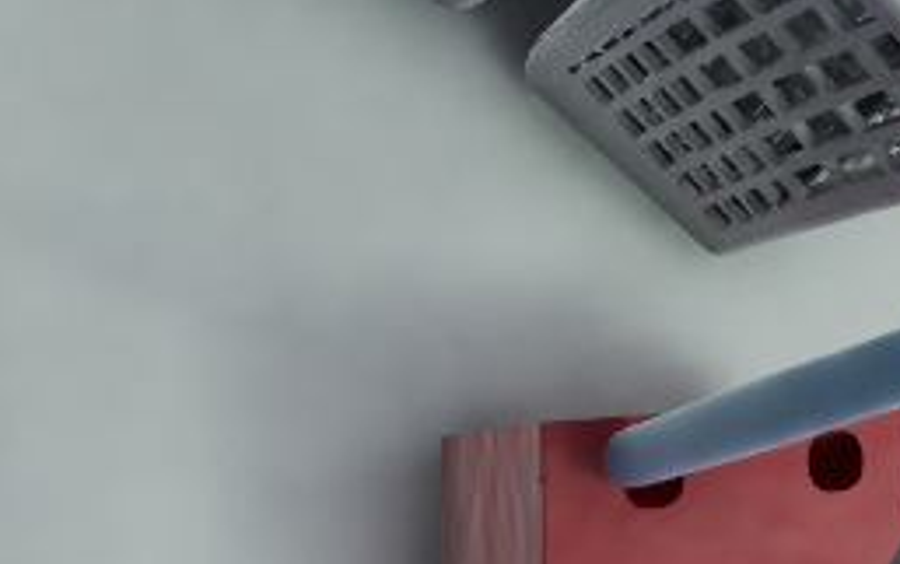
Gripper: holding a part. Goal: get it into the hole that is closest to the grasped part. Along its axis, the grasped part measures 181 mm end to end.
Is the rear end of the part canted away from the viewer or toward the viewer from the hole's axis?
Toward

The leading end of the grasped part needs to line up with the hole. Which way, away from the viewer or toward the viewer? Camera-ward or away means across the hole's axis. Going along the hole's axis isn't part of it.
Away

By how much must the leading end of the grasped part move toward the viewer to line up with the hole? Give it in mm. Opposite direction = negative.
-4.3

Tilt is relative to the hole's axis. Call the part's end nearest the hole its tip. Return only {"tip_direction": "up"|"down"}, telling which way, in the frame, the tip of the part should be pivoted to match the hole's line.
{"tip_direction": "up"}

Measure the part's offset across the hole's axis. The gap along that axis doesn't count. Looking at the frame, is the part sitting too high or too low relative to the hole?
Too high

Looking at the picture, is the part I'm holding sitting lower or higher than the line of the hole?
higher

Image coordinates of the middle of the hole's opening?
(653, 476)

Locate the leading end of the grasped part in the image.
(631, 458)

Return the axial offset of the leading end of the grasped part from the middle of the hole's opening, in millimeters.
4.1

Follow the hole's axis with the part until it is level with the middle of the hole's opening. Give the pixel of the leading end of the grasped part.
(621, 459)

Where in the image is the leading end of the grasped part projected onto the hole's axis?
(664, 475)
